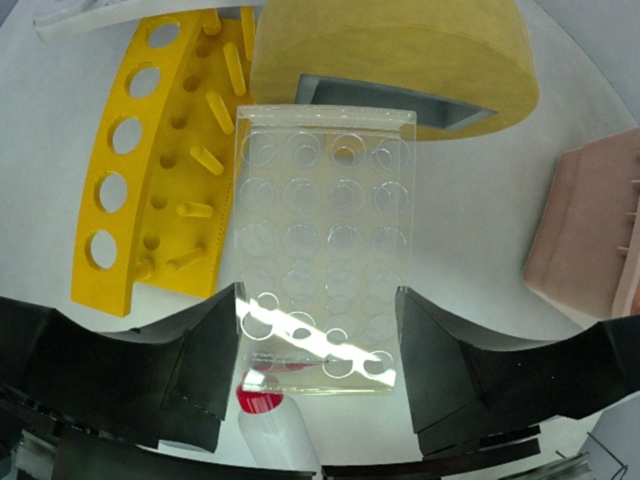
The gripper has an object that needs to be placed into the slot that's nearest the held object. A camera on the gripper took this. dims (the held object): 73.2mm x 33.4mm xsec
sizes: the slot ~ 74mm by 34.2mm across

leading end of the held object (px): [326, 114]
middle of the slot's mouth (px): [394, 106]
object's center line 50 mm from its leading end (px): [322, 224]
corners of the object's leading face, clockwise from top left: [236, 105], [416, 111], [397, 126], [254, 121]
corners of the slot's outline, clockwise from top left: [319, 79], [482, 110], [445, 128], [308, 108]
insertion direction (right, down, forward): [0.05, -1.00, -0.06]
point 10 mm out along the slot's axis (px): [394, 126]
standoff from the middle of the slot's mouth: 6 mm
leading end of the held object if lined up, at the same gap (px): [394, 118]
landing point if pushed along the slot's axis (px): [327, 102]
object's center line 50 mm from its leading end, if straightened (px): [321, 225]
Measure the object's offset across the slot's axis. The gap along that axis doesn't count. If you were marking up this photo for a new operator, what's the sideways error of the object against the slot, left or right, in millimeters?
Left, 31 mm
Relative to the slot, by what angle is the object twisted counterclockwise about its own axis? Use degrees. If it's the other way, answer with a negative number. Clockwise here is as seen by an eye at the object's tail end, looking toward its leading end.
9
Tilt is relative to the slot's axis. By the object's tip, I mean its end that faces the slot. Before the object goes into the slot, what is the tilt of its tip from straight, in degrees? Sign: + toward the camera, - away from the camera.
+5°
